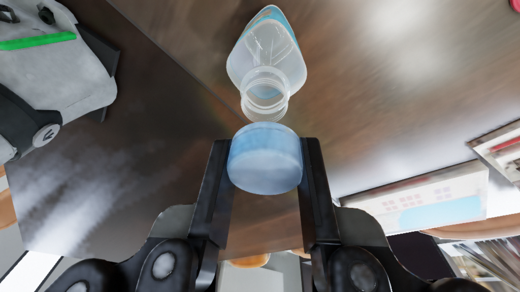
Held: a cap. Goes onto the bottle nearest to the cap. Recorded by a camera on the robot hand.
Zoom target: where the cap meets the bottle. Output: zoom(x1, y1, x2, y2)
zoom(220, 50, 350, 180)
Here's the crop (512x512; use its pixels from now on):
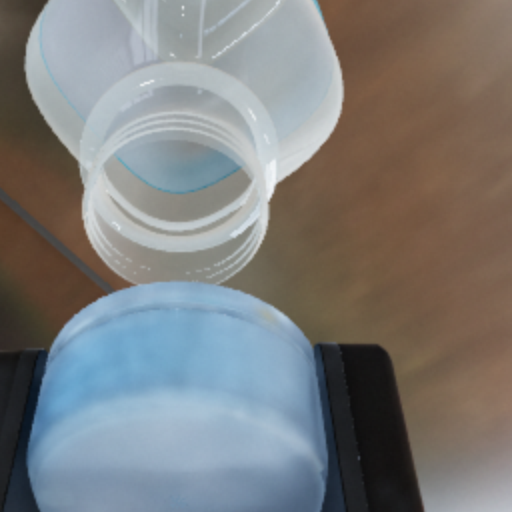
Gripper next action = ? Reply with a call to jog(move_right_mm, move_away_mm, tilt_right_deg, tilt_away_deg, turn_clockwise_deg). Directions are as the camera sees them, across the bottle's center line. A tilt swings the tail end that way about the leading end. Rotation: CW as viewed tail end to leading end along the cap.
jog(-2.2, -2.6, 0, -1, 0)
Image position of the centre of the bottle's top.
x=174, y=221
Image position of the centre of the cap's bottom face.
x=182, y=385
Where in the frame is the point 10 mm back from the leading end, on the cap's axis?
x=178, y=456
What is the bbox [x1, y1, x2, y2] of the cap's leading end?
[47, 278, 320, 465]
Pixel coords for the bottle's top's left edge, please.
x=81, y=216
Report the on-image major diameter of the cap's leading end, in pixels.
273
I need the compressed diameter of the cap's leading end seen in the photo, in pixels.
187
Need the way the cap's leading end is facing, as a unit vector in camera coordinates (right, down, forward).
[0.06, -0.72, 0.69]
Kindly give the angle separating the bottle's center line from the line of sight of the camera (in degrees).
32
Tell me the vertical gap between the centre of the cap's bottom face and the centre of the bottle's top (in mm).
30.3
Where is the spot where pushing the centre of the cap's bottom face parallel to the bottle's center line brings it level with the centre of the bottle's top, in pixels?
x=188, y=237
